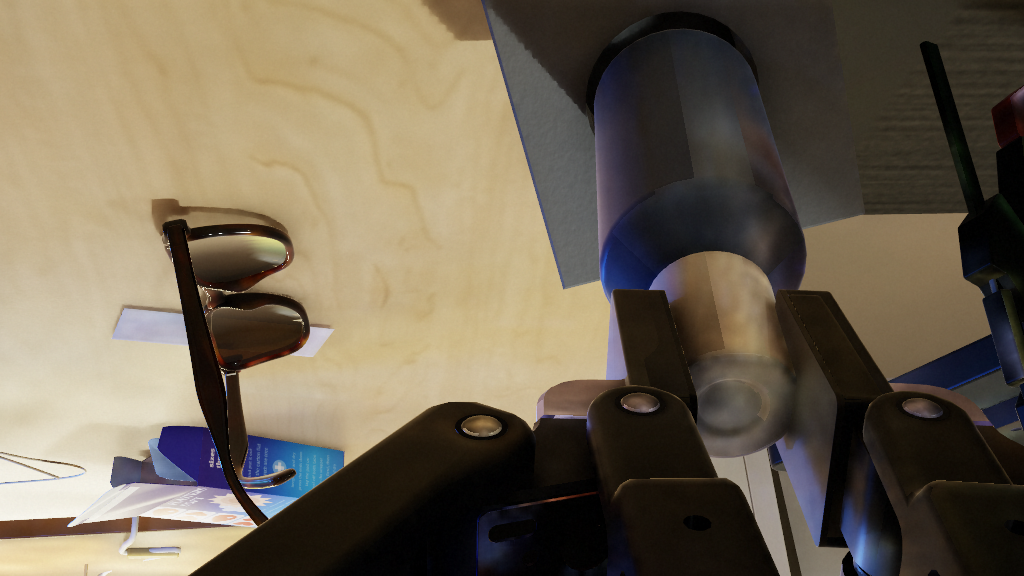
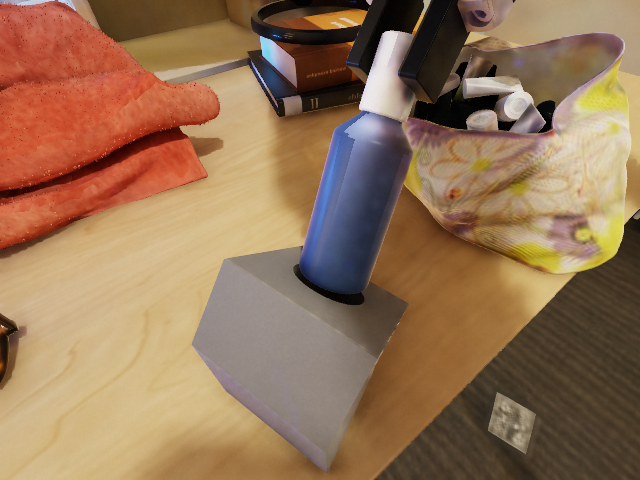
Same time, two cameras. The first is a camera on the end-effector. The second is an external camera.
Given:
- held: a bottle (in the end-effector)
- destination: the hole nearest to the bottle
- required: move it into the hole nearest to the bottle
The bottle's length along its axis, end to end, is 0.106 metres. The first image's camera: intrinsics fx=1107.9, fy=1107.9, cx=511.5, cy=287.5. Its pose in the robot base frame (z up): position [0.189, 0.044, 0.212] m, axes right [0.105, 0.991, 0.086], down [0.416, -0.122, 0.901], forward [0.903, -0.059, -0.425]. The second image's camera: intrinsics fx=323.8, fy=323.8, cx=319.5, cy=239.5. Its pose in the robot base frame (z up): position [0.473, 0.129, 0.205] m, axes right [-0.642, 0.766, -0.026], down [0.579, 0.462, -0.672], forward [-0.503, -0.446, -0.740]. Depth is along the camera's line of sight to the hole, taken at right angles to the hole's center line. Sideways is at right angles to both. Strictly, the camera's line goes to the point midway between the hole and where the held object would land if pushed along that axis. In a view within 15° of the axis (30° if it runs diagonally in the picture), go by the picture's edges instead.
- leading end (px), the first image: (674, 100)
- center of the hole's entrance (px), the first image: (672, 97)
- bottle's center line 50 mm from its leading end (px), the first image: (698, 214)
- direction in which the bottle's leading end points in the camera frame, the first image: [0.03, -0.56, 0.83]
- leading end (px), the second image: (332, 276)
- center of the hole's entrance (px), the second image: (329, 282)
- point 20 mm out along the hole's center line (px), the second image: (345, 247)
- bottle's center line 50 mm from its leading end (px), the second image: (364, 180)
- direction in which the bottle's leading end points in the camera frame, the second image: [-0.27, 0.90, 0.35]
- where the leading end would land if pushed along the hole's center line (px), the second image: (329, 282)
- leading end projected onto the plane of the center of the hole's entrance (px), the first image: (672, 95)

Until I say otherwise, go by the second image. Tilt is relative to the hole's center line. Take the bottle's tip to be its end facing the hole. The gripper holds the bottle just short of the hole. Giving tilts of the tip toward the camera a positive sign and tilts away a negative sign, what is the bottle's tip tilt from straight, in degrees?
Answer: -8°

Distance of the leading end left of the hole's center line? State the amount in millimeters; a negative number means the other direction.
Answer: -0.1

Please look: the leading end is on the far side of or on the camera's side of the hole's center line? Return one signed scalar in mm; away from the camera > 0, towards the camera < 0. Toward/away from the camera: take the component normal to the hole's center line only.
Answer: 0.3

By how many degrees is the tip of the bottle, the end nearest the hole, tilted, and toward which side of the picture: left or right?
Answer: 6° to the right

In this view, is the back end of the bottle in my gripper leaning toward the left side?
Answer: Yes
